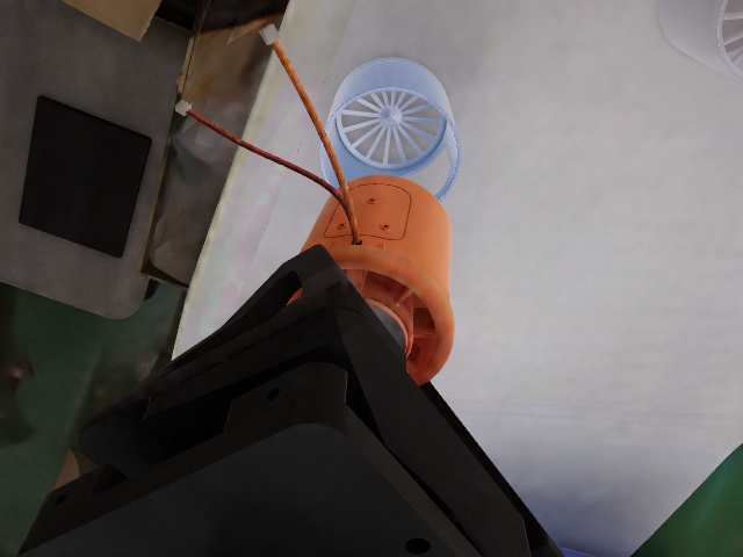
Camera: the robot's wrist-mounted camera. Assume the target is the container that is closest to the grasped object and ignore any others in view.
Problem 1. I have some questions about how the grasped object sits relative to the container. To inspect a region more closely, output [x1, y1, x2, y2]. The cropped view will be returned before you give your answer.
[150, 10, 530, 390]
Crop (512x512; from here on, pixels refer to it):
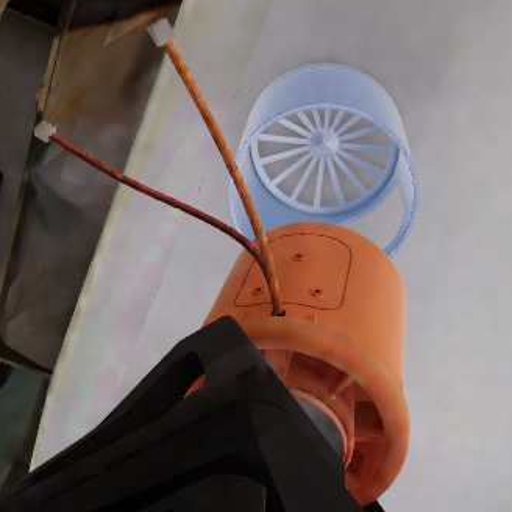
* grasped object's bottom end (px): (316, 301)
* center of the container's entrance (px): (323, 199)
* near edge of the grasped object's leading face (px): (316, 220)
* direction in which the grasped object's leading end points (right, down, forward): [0.16, -0.59, 0.79]
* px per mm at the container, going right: 3.4
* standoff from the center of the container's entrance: 31 mm
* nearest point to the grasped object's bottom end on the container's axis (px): (322, 241)
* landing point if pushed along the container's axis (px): (317, 254)
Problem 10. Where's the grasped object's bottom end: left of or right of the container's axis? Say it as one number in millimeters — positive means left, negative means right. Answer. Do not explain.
1
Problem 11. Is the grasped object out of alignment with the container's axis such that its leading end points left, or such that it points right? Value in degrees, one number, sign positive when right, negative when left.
7
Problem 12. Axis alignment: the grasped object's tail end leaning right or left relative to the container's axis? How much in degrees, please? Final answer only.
left, 7 deg
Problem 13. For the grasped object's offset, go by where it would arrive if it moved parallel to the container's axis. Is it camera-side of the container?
No.
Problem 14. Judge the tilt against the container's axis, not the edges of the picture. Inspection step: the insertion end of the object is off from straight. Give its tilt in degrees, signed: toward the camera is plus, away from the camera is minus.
6°
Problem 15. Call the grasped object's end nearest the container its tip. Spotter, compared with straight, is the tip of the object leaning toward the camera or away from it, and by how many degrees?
Toward the camera, 6°
